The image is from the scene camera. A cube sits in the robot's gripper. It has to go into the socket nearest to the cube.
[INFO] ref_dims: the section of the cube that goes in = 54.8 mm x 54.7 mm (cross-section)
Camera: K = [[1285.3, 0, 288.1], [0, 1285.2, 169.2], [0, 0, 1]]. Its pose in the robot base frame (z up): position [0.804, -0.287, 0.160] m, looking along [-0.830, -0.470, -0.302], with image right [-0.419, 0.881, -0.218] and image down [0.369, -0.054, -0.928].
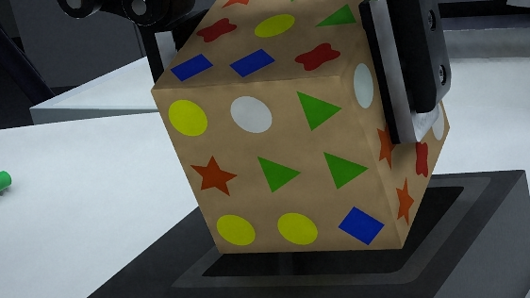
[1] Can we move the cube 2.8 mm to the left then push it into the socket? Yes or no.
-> No. Tilt the cube's top 7° to the right and 15° away from the viewer, pivoting on its lower end. Then make that move, and slide it straight in.
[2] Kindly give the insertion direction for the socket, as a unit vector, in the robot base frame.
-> [0.00, 0.00, -1.00]
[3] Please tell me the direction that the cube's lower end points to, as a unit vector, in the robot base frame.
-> [-0.28, -0.01, -0.96]
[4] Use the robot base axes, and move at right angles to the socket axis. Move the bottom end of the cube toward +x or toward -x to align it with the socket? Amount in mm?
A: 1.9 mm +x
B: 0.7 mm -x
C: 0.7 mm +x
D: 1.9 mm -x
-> A
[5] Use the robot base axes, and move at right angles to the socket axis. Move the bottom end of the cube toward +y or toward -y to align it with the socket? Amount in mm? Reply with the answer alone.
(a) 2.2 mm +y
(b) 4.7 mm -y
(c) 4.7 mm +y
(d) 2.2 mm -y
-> d
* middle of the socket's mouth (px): [337, 229]
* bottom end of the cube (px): [339, 191]
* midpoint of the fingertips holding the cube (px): [312, 156]
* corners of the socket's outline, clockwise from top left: [198, 277], [288, 194], [467, 185], [396, 273]
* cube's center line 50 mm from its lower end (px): [281, 41]
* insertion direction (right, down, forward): [0.22, 0.93, 0.30]
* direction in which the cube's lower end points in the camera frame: [0.32, 0.79, 0.53]
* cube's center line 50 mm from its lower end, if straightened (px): [300, 19]
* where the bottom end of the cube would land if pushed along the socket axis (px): [346, 226]
